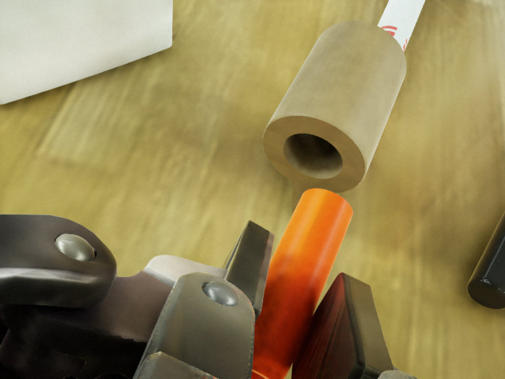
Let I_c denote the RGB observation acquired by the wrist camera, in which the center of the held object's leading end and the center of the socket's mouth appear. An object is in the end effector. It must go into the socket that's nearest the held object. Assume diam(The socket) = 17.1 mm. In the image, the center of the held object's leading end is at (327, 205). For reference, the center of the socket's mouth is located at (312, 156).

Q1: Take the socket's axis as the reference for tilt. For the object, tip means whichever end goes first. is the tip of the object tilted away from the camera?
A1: no

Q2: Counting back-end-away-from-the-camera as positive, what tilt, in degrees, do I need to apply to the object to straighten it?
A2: -3.5 degrees

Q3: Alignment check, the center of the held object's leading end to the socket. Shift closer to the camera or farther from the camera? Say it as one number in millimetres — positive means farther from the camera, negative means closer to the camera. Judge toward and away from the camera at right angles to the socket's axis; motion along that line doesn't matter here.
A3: -2.1

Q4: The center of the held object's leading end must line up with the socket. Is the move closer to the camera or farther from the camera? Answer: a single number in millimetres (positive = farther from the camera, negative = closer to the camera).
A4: -2.1

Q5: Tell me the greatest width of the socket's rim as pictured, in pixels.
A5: 63

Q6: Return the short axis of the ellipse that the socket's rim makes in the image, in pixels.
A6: 40

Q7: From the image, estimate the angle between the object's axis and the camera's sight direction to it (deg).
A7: 58.7

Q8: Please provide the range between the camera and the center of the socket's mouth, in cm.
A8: 13.7 cm

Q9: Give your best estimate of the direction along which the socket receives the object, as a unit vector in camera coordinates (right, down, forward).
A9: [0.41, -0.74, 0.54]

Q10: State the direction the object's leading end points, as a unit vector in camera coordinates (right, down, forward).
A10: [0.42, -0.77, 0.49]

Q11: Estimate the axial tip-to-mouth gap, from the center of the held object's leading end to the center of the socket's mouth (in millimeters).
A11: 10.8

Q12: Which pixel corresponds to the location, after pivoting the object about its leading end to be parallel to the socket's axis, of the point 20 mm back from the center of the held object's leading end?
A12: (299, 268)

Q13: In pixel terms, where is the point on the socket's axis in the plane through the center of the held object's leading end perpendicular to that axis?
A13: (297, 186)

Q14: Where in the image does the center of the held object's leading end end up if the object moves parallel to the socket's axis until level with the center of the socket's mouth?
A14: (340, 175)
